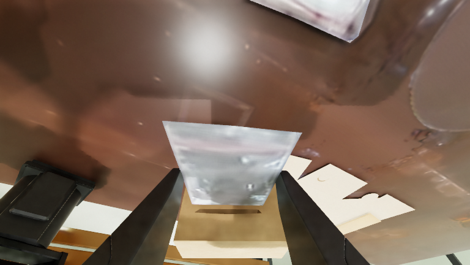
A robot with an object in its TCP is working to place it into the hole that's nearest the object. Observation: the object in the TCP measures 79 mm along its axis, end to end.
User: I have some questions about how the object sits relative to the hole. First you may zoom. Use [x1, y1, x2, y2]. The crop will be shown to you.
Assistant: [100, 50, 310, 260]
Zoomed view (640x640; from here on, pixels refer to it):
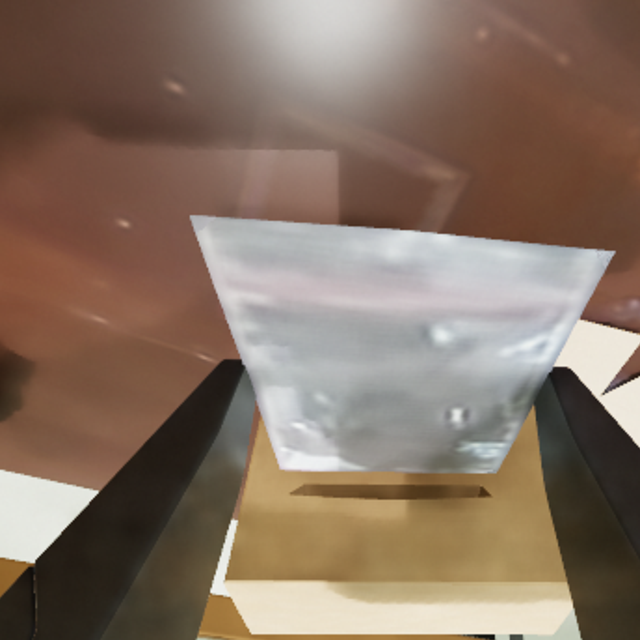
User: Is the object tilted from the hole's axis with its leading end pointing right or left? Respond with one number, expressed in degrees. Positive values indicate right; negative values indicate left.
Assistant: 0
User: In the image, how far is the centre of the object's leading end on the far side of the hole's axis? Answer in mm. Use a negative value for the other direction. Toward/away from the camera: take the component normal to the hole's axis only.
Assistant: -3
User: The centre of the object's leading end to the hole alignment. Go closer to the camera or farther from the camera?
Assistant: Farther
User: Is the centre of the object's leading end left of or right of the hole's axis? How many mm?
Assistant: 1 mm left
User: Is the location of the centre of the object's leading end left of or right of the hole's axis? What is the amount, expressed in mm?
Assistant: 1 mm left
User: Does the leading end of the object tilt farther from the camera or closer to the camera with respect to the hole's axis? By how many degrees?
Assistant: 7° farther
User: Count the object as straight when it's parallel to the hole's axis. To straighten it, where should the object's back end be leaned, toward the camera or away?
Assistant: It should be leaned away from the camera.
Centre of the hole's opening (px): x=391, y=492
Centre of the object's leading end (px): x=389, y=470
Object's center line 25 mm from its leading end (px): x=390, y=422
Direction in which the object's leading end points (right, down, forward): [-0.04, 0.66, 0.75]
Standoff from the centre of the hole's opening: 17 mm
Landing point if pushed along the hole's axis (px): x=388, y=503
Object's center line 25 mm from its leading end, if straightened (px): x=390, y=407
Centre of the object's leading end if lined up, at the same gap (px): x=392, y=458
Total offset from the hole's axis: 3 mm
